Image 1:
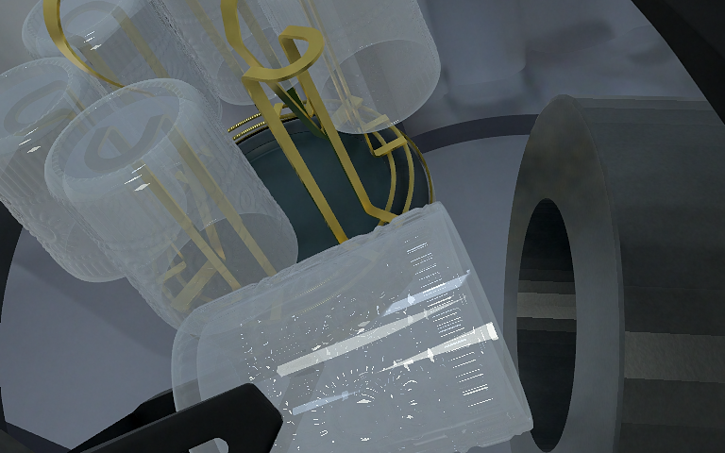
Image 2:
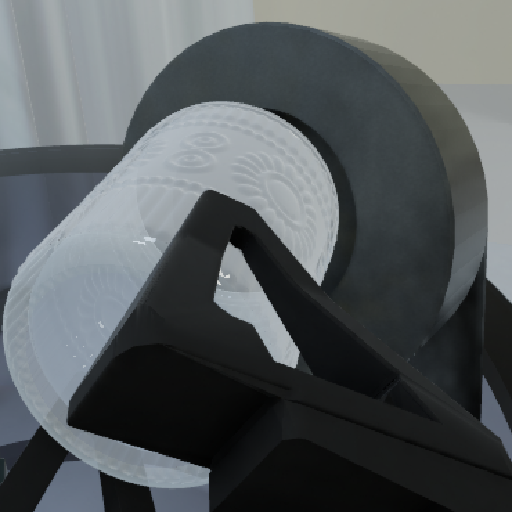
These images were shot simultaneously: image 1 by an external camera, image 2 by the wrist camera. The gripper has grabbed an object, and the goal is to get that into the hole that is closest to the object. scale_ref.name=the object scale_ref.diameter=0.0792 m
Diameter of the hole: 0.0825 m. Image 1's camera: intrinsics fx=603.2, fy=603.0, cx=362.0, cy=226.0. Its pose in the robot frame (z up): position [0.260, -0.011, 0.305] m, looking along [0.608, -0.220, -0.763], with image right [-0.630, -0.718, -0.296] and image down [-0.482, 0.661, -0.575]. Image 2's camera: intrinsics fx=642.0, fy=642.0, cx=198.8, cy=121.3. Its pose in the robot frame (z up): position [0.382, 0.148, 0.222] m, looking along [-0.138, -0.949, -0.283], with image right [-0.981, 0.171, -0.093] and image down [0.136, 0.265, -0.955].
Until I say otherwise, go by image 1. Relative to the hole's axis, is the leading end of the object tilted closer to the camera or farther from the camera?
closer

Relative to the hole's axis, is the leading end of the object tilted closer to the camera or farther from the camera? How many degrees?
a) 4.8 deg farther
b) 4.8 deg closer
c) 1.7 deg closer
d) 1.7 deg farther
b

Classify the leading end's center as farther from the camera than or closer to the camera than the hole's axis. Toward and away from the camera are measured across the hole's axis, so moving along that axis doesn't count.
closer
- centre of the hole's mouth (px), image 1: [540, 321]
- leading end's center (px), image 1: [484, 310]
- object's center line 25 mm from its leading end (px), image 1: [413, 337]
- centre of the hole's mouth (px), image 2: [255, 213]
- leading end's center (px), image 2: [230, 203]
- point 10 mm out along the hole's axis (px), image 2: [242, 216]
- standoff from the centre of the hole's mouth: 19.5 mm
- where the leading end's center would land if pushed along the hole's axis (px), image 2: [257, 197]
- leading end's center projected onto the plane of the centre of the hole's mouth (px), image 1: [544, 312]

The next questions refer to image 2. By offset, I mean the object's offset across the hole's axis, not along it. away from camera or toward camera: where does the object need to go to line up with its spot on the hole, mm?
away from camera, 2.4 mm
